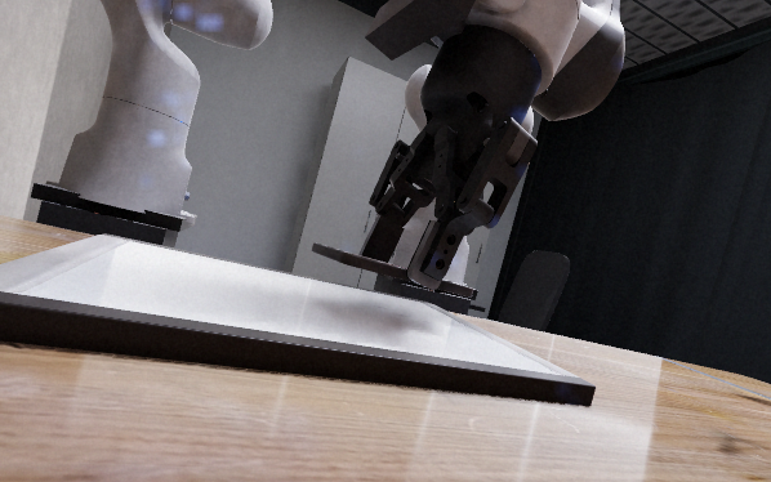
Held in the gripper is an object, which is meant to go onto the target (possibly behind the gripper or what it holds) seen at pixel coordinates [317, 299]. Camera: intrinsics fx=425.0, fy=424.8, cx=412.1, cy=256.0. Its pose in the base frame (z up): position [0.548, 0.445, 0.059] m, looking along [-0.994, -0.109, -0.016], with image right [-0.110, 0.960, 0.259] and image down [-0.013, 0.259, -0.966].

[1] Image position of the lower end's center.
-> [391, 274]

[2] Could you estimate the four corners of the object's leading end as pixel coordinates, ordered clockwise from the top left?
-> [308, 250], [423, 281], [475, 299], [344, 264]

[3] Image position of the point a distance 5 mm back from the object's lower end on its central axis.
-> [393, 267]

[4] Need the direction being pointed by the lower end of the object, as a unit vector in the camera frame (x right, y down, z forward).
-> [-0.28, 0.96, -0.02]

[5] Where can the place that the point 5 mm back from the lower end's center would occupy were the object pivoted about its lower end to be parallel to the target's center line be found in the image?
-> [393, 267]

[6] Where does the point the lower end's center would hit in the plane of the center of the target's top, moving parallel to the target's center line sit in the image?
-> [380, 314]

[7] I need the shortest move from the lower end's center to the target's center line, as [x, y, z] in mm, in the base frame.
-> [13.7, -40.4, 0.0]

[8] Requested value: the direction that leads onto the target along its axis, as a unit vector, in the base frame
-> [0.00, 0.00, -1.00]

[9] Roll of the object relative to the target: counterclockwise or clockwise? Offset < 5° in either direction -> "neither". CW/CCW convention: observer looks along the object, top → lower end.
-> counterclockwise

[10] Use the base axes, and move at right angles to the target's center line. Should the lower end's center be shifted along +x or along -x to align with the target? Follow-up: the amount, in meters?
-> Hard to tell from this view: somewhere between 0.0070 m +x and 0.0180 m +x. A closer look or another angle would help.

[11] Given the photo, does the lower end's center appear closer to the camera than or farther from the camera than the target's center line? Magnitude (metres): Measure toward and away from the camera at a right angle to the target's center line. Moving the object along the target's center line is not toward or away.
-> Unclear from this view: somewhere between 0.0010 m closer and 0.0180 m farther. A closer look or another angle would help.

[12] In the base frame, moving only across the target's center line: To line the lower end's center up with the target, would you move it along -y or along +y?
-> -y

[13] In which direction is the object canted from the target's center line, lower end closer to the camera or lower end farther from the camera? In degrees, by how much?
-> 2.0° closer

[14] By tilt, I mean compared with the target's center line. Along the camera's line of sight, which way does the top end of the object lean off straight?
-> Away from the camera

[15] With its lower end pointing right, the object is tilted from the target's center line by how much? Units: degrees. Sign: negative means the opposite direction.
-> -1.4

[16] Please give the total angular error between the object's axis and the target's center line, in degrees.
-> 2.4
